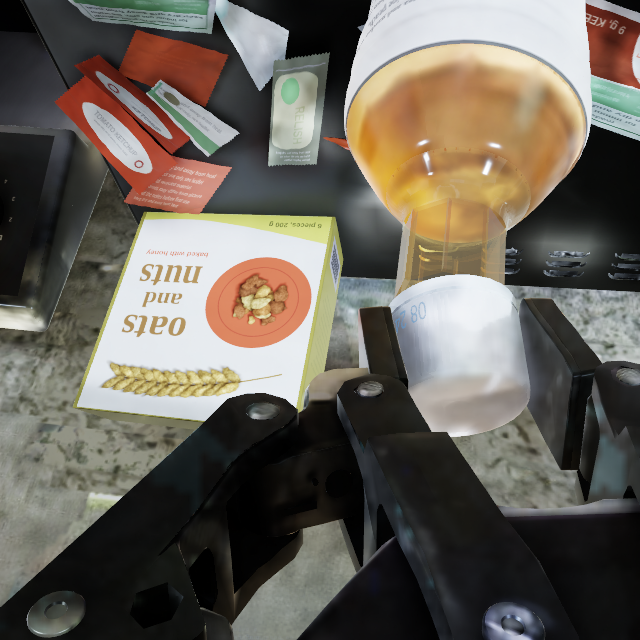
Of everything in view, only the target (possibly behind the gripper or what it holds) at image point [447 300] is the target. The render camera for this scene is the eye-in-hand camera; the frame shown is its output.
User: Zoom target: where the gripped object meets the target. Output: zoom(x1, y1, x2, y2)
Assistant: zoom(330, 210, 580, 460)
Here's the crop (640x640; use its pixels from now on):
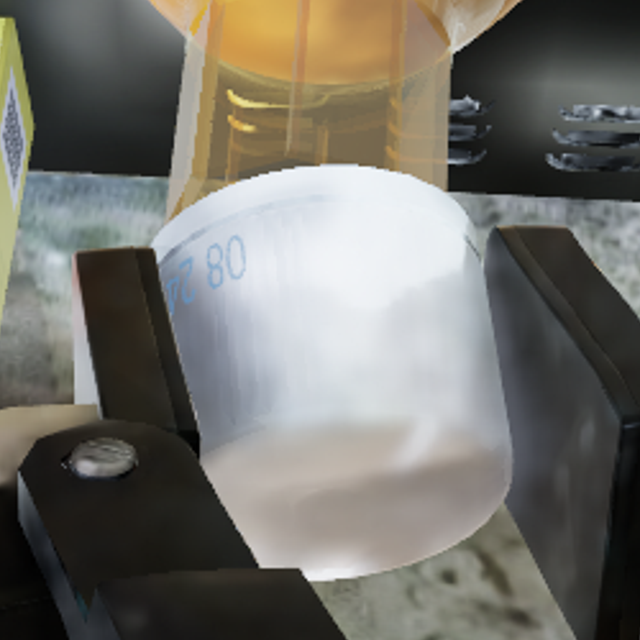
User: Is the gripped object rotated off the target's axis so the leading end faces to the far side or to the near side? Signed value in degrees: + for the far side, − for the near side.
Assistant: 4
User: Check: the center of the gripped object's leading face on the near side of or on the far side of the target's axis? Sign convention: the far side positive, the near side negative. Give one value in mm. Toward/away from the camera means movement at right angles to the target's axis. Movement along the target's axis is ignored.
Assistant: 0.0
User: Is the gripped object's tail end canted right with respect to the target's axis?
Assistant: yes
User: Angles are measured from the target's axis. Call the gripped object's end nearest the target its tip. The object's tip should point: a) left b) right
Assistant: b
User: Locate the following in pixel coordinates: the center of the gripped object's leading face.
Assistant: (306,271)
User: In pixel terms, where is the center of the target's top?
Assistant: (301,232)
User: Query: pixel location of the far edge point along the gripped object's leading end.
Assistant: (302,364)
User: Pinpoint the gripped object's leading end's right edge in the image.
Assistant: (478,260)
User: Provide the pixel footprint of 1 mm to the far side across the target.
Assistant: 6.0
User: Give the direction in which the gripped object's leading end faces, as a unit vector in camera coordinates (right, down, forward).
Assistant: [-0.01, -0.81, 0.59]
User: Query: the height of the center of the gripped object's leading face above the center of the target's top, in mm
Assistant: 4.3
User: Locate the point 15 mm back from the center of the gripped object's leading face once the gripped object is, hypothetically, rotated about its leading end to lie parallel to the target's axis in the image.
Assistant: (298,416)
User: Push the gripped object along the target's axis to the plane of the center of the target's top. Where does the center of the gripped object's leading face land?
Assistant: (308,232)
